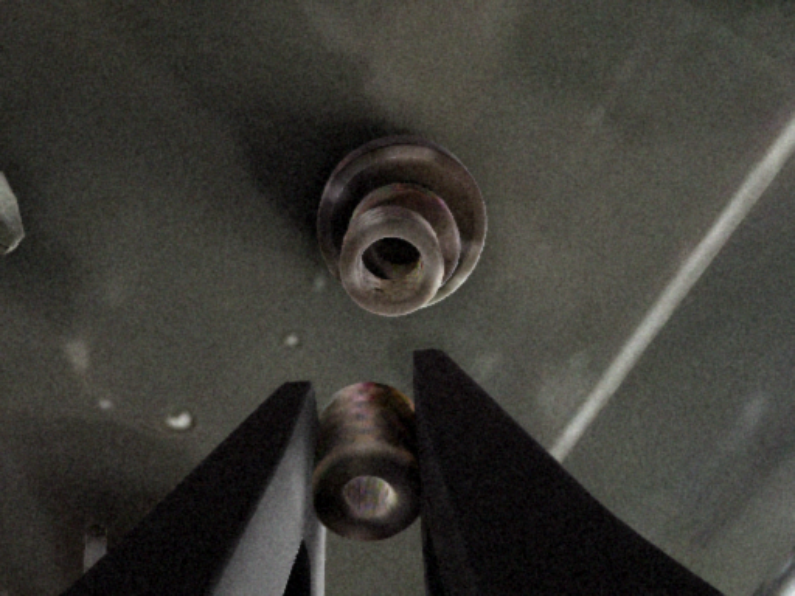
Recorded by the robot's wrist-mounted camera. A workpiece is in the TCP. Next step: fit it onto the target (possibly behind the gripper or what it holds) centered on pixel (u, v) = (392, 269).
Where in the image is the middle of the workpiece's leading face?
(369, 423)
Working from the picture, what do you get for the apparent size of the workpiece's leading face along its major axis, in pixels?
102
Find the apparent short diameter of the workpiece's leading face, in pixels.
86
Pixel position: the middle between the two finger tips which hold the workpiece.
(366, 412)
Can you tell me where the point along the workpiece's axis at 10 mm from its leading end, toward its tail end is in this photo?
(368, 482)
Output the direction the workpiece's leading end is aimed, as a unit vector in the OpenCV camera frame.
[-0.03, -0.39, 0.92]
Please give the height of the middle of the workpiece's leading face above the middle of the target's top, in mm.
30.0
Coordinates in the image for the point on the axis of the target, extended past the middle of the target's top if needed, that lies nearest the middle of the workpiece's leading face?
(399, 362)
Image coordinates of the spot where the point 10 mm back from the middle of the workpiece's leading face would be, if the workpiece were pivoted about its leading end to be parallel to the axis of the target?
(368, 481)
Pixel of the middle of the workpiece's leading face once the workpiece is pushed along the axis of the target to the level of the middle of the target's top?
(370, 315)
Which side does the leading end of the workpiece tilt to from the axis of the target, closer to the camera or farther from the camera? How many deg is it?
1° closer
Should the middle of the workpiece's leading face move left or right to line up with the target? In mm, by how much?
3.5 mm right
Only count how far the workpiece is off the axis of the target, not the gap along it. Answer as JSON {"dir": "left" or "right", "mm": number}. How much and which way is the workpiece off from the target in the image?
{"dir": "left", "mm": 3.5}
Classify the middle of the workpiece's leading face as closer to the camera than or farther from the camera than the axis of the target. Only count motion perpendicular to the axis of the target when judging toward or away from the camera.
farther
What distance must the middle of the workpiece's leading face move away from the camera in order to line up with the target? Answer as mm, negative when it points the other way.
-7.4
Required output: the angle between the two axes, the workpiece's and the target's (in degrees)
1
